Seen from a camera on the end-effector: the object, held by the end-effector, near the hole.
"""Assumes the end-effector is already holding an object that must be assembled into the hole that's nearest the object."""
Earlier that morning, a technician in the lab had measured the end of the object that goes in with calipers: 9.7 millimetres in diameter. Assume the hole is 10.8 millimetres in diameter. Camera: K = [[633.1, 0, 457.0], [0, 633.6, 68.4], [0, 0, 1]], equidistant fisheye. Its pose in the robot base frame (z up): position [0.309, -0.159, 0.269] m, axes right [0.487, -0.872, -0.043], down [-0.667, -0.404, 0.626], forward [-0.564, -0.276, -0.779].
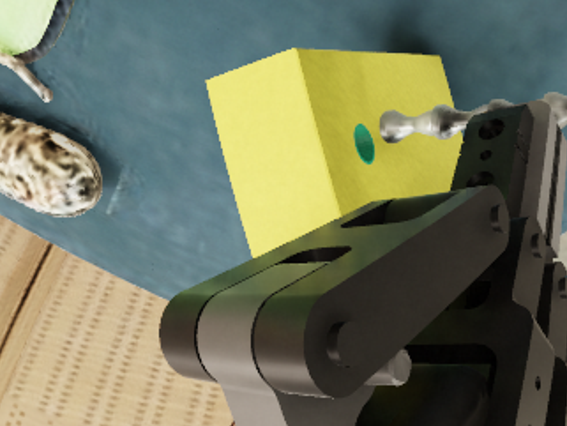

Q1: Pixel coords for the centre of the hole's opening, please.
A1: (364, 144)
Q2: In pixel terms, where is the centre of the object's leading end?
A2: (387, 127)
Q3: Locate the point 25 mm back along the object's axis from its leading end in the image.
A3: (462, 119)
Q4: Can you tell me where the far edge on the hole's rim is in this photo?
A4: (372, 141)
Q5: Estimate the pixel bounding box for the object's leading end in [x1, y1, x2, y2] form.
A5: [378, 110, 397, 143]
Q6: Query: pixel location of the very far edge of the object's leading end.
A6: (397, 125)
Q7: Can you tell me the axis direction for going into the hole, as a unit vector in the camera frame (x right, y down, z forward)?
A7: [-0.92, 0.28, 0.28]
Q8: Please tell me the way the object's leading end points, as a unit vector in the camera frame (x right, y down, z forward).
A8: [-0.87, 0.13, 0.48]
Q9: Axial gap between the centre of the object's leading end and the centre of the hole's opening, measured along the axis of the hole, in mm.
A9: 7.4 mm
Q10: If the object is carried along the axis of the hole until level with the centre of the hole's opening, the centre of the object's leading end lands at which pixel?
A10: (366, 133)
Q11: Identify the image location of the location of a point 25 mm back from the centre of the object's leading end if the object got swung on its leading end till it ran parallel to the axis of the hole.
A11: (466, 104)
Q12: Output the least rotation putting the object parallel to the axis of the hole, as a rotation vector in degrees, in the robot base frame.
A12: [9, 12, -1]
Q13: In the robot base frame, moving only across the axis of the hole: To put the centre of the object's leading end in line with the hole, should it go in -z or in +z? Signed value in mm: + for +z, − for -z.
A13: 4.1
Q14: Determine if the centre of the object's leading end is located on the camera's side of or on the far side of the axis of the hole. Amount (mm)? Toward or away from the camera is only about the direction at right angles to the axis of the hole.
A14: 2.9 mm to the far side
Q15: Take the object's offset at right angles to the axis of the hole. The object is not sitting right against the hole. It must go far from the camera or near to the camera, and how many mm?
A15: Near to the camera, by 2.9 mm.
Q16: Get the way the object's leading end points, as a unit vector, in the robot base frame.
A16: [-0.78, 0.57, -0.25]
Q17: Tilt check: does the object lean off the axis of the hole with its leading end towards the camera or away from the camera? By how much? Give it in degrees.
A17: 12° away
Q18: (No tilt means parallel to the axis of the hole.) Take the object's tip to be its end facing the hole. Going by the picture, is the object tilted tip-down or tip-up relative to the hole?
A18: tip-up
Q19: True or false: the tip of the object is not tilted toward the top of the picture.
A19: False
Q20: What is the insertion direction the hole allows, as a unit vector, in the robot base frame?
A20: [-0.79, 0.61, 0.00]
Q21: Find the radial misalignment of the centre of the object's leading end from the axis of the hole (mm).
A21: 4.1
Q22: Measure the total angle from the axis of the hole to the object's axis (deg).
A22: 15
